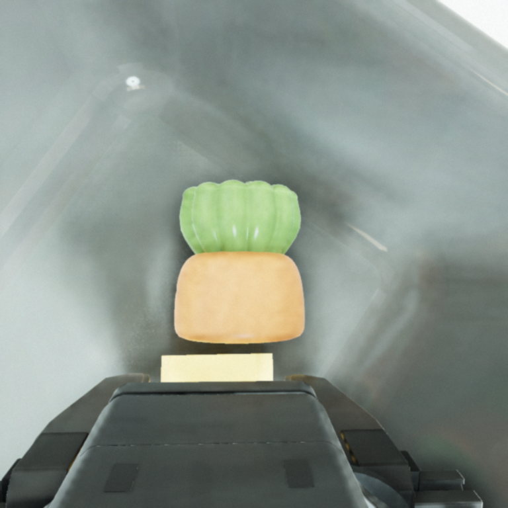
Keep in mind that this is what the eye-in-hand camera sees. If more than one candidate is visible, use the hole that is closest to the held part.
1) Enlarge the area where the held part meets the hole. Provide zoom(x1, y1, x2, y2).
zoom(70, 210, 330, 470)
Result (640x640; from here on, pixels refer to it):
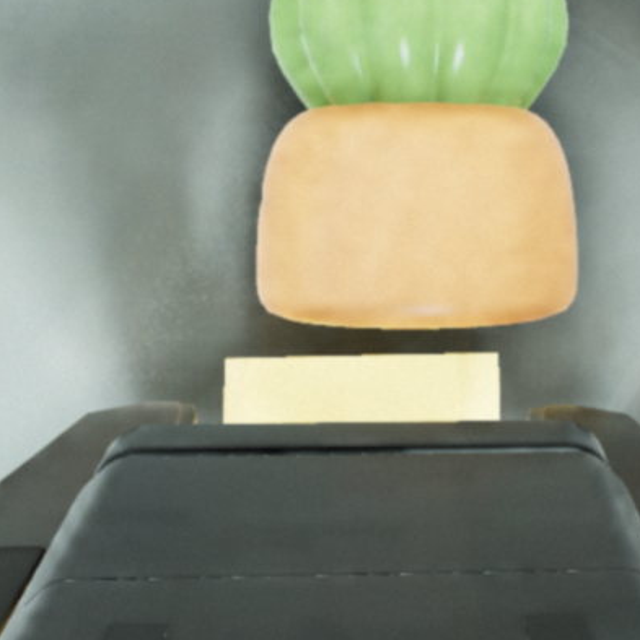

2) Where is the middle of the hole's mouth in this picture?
(417, 310)

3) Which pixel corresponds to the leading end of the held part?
(361, 354)

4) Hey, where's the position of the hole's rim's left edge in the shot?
(282, 312)

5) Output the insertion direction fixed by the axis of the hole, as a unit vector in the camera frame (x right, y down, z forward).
[-0.01, -1.00, 0.08]

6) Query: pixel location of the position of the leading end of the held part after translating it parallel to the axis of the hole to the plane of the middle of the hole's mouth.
(361, 311)

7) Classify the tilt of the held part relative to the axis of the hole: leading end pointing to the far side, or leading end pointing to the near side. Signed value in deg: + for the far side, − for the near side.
+8

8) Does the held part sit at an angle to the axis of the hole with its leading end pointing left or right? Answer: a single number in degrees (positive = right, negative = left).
-1
